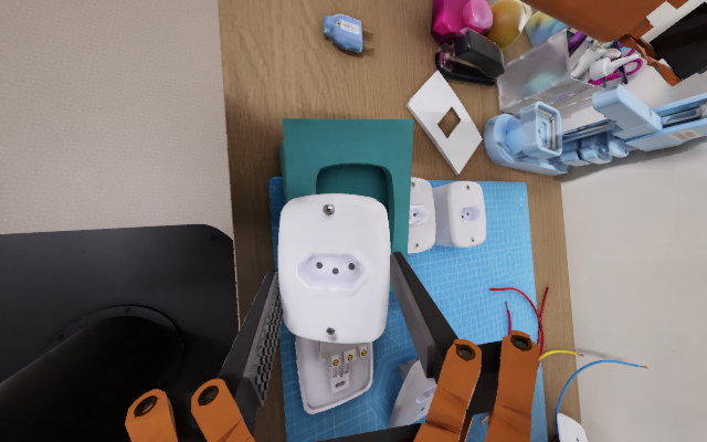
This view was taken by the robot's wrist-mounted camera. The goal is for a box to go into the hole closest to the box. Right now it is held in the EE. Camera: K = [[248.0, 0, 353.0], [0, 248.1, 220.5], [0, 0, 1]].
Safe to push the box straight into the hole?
Not yet. Tilt the box's tail end 12° right and 10° farther from the camera, pivoting on its leading end. Move the box 8.3 mm right and 21.8 mm closer to the camera. Then slide it straight in.
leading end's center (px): (348, 253)
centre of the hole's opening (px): (353, 218)
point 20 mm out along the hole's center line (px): (355, 224)
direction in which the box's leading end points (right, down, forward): [0.18, -0.07, 0.98]
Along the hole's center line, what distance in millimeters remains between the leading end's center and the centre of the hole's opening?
Unclear when looking along the axis: about 11 to 30 mm. A side view would help.
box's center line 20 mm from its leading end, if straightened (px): (349, 264)
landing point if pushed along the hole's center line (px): (347, 247)
